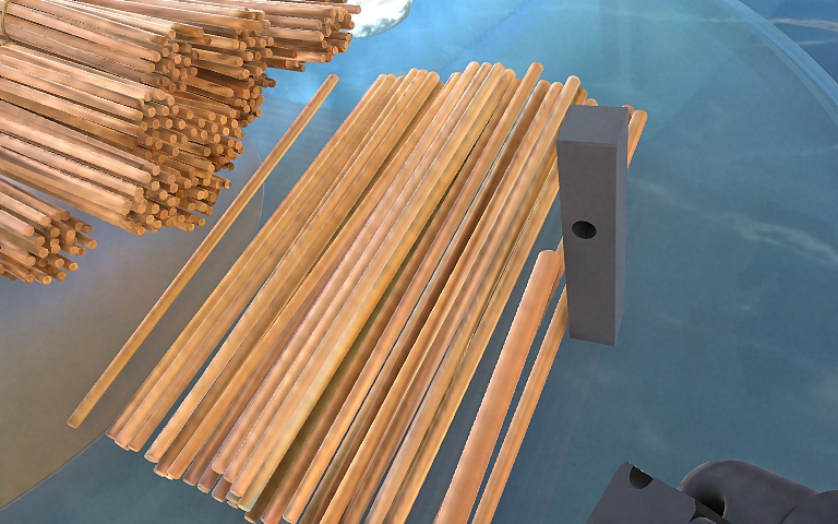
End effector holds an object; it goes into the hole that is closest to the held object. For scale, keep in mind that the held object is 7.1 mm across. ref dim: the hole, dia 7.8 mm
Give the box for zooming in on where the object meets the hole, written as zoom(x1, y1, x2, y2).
zoom(480, 170, 650, 340)
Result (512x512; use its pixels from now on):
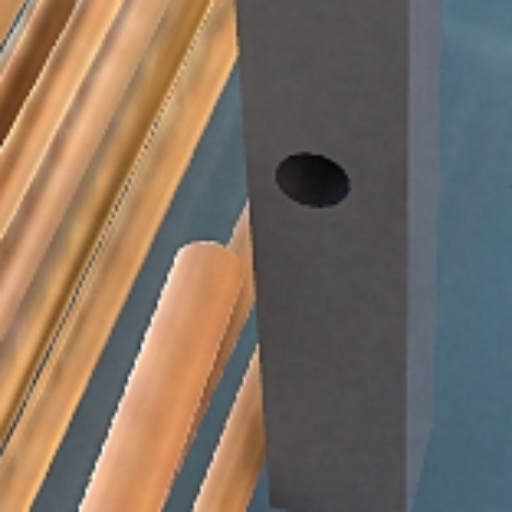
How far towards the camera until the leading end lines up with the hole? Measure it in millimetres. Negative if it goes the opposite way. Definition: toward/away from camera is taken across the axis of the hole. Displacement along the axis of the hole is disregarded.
+2.1
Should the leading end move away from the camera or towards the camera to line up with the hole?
towards
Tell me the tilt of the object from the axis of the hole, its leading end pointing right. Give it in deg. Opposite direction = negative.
+1
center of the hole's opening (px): [312, 180]
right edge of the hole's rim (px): [349, 192]
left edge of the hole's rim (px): [275, 169]
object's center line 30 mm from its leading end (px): [126, 491]
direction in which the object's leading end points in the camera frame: [0.38, -0.71, 0.59]
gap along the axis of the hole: 13.4 mm
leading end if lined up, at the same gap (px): [282, 272]
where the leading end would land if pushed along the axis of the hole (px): [243, 173]
